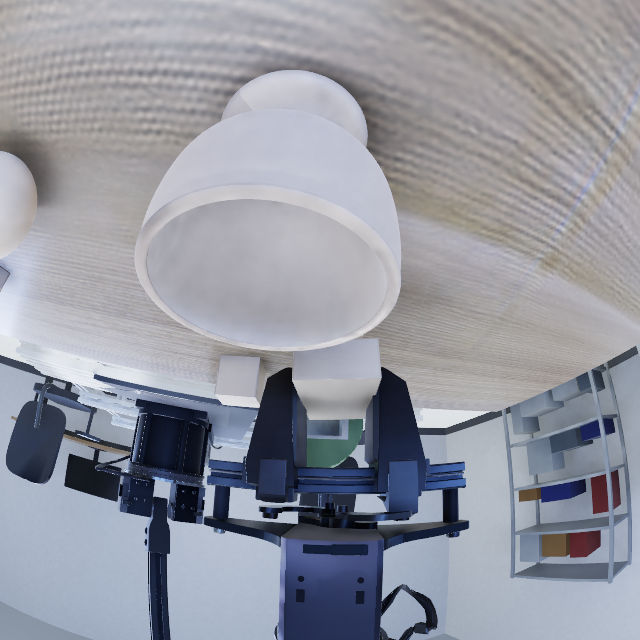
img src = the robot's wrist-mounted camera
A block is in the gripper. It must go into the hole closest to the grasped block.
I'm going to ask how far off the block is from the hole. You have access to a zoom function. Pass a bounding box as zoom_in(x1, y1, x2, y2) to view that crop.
zoom_in(260, 320, 410, 470)
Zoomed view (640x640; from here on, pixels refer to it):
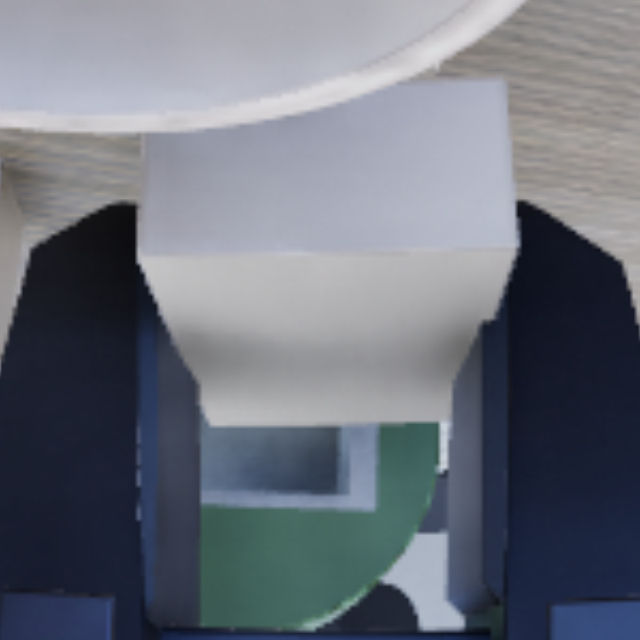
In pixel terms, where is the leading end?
[334, 364]
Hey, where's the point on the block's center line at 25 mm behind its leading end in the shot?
[330, 301]
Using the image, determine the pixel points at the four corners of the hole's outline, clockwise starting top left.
[127, 370], [351, 379], [349, 495], [119, 485]
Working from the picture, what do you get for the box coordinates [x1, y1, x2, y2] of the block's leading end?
[208, 301, 461, 426]
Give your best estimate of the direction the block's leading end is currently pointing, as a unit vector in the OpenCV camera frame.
[0.07, 0.50, 0.86]
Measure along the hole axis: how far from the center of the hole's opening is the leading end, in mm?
Hard to tell when looking along the axis: probably 21 to 42 mm. A side view would settle it.
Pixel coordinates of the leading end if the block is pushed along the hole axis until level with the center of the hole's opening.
[318, 417]
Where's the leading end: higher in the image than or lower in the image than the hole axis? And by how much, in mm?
2.2 mm higher
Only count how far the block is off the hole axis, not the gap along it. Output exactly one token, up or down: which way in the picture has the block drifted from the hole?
up
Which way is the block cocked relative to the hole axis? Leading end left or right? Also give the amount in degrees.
5 deg right
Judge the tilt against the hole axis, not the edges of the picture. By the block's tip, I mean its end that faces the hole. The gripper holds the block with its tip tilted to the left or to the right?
The tip is tilted to the right.
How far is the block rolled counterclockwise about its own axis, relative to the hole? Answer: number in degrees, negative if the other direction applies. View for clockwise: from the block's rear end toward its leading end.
2
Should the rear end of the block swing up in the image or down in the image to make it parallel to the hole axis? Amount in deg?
0 deg
